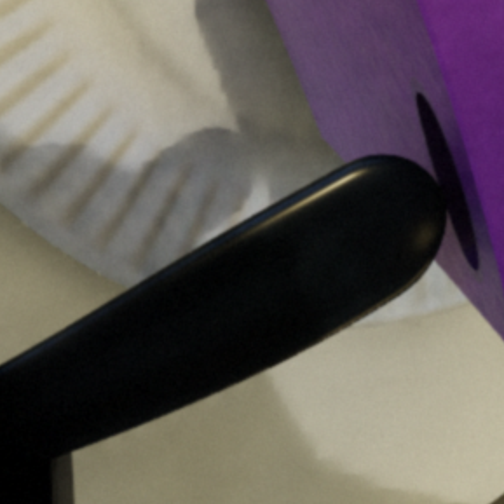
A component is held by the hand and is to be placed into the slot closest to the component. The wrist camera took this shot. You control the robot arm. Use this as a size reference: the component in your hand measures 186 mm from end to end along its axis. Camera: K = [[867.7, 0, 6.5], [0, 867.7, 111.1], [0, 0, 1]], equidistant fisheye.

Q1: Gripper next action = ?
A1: Tilt the component's rear end 5° up in the image, pivoting on its leading end. Shift the component 1.9 mm closer to the camera. Then guide it straight in.

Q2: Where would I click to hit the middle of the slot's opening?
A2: [449, 185]

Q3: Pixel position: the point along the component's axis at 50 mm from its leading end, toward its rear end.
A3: [81, 390]

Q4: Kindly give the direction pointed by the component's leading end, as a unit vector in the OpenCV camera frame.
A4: [0.85, -0.50, -0.16]

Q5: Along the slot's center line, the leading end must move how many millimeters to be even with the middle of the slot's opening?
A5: 0.9 mm

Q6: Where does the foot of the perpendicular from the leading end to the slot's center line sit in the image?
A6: [443, 189]

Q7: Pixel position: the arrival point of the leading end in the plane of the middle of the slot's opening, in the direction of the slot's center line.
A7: [446, 187]
